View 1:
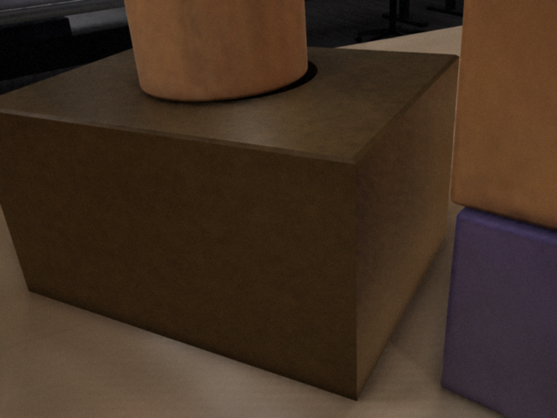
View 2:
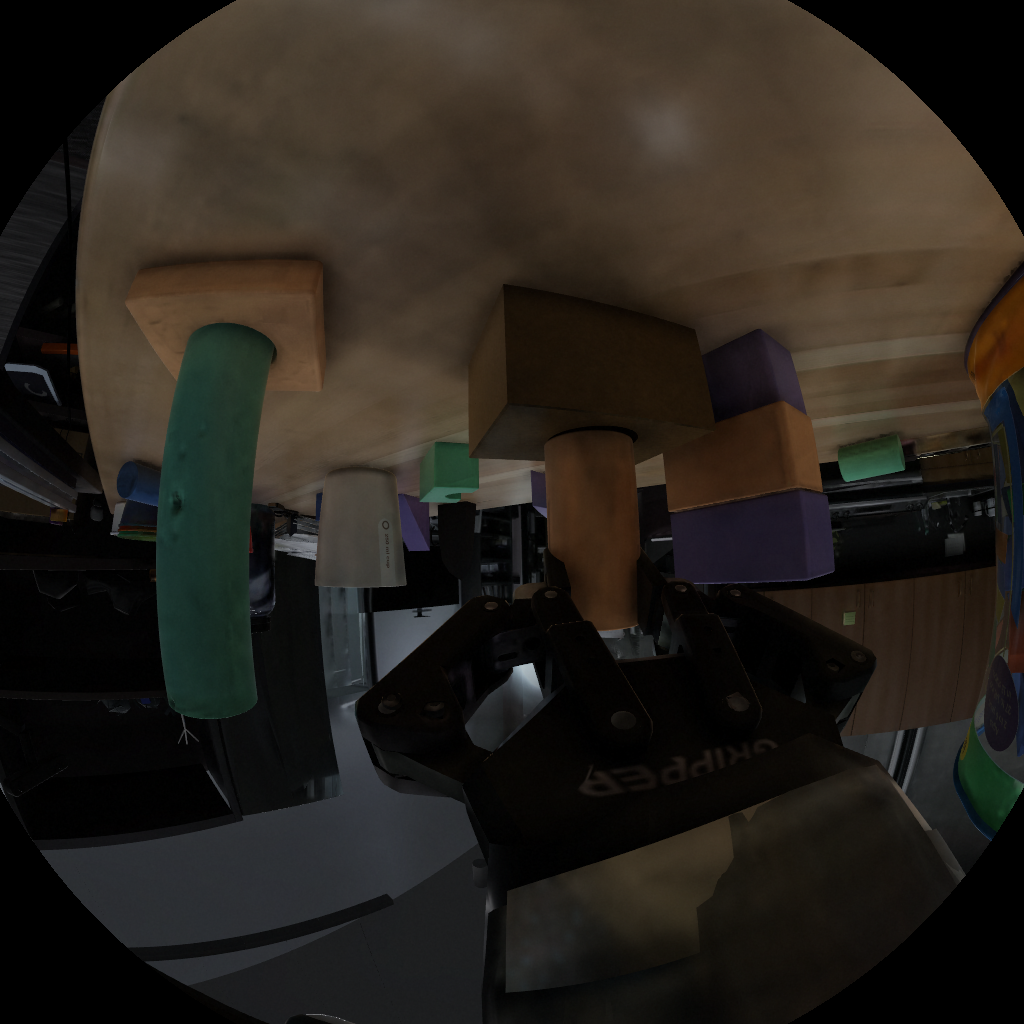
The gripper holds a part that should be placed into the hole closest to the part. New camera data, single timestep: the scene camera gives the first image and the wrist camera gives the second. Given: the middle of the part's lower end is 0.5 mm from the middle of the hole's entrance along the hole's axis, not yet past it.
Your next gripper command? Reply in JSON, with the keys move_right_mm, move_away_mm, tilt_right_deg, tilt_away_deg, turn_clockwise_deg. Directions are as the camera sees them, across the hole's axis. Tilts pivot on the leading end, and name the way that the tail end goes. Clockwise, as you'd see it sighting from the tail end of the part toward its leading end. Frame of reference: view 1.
{"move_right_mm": 2.0, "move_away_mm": 1.7, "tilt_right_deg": 1, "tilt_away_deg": 0, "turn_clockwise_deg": 0}
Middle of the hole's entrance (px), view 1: (233, 75)
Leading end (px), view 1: (225, 75)
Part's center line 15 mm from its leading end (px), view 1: (216, 7)
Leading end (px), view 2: (588, 443)
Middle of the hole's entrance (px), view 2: (592, 441)
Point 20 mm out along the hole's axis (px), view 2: (596, 487)
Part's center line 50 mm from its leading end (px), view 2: (594, 562)
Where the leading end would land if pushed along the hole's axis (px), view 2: (588, 442)
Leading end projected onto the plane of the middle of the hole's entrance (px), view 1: (225, 77)
